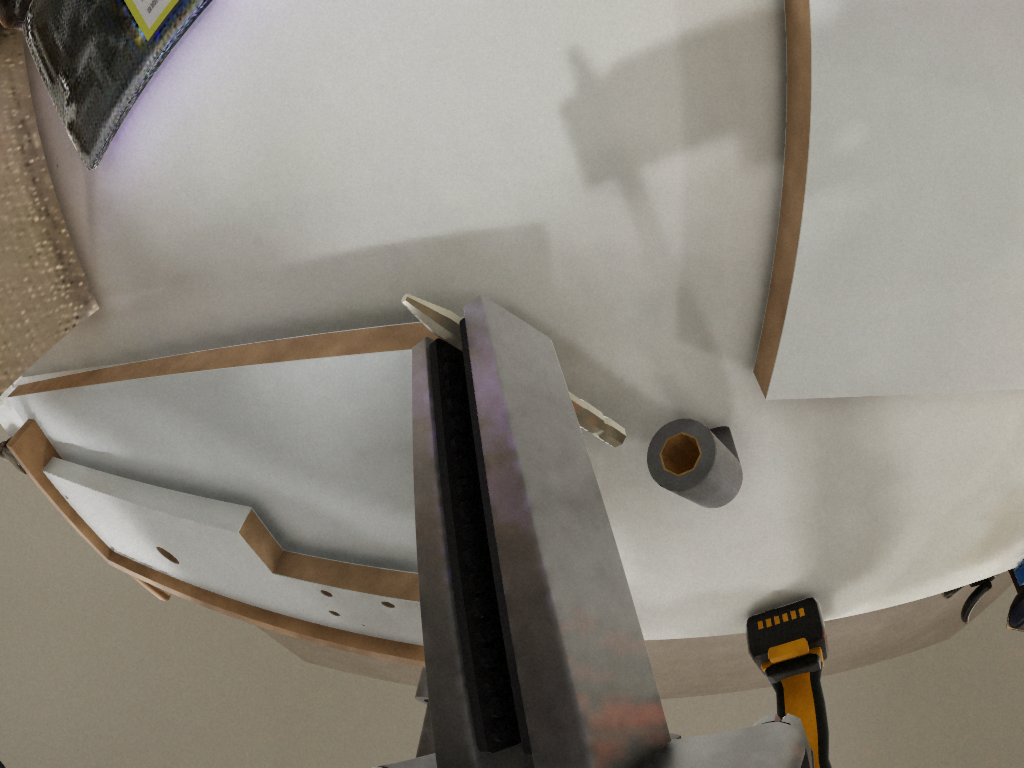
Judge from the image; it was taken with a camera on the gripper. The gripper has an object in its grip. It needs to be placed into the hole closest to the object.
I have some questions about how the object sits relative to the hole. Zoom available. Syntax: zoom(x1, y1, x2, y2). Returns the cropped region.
zoom(540, 370, 740, 570)
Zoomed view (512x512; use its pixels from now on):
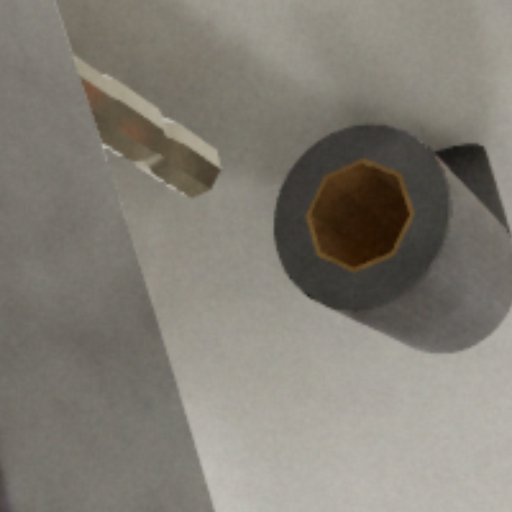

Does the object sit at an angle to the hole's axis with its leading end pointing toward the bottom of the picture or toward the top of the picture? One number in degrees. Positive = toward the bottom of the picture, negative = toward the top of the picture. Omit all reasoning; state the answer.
4

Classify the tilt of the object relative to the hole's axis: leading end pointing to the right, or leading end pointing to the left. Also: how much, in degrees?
right, 3°

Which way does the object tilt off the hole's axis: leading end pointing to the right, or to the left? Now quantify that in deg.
right, 3°

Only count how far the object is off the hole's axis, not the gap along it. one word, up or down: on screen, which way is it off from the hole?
up

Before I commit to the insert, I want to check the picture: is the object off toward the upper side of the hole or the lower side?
It's off toward the upper side in the picture.
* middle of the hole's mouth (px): [359, 214]
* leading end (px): [196, 170]
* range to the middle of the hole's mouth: 13.6 cm
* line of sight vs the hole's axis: 24°
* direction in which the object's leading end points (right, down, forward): [0.67, 0.41, 0.62]
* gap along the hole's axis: 14.3 mm
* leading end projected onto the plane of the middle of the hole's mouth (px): [249, 202]
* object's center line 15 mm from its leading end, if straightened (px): [128, 129]
